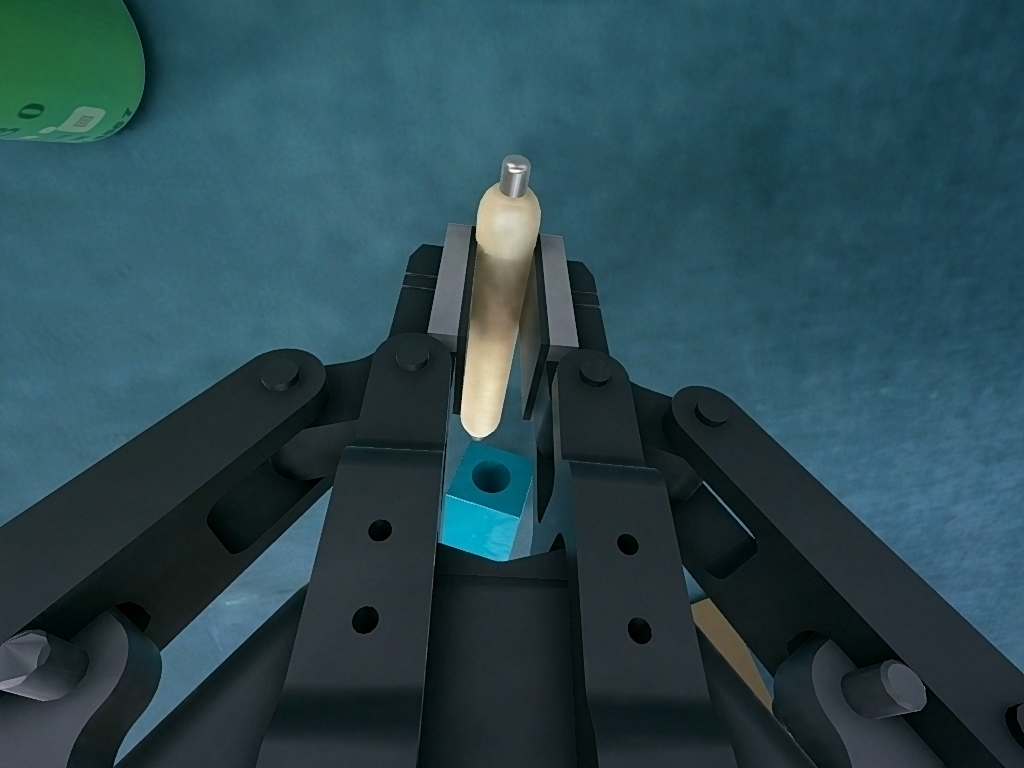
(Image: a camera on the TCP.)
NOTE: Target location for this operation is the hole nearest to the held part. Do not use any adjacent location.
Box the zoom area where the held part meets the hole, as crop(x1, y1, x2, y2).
crop(360, 270, 630, 540)
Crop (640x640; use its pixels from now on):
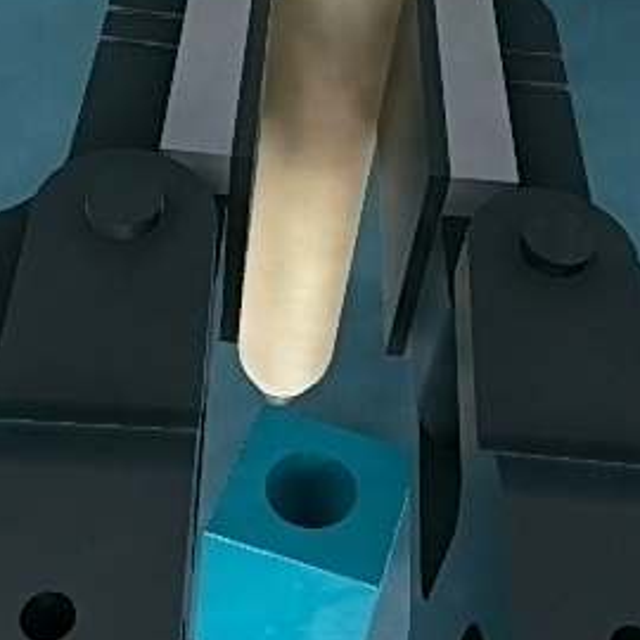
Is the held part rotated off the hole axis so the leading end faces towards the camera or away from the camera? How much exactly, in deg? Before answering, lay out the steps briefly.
If it were straight, the held part would be seen about 40° from end-on
It's seen about 31° from end-on
Its rear end leans 40 - 31 = 9° towards the camera, so its leading end points away from the camera
=> away, 9°
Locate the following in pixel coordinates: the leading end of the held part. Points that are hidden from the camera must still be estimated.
[278, 396]
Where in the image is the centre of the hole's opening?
[311, 488]
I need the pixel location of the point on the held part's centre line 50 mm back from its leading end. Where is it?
[311, 163]
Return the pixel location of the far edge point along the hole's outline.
[316, 452]
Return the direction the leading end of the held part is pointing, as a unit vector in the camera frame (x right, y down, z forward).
[-0.13, 0.60, 0.79]
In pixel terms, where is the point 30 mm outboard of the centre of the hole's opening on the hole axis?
[335, 360]
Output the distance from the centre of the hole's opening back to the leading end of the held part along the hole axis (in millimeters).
18.9 mm
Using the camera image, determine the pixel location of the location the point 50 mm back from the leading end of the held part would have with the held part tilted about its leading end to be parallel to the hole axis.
[317, 117]
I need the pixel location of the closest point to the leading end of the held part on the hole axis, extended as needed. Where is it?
[325, 411]
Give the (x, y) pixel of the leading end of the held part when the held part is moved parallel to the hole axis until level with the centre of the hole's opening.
[267, 474]
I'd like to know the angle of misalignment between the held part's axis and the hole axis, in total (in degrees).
9°
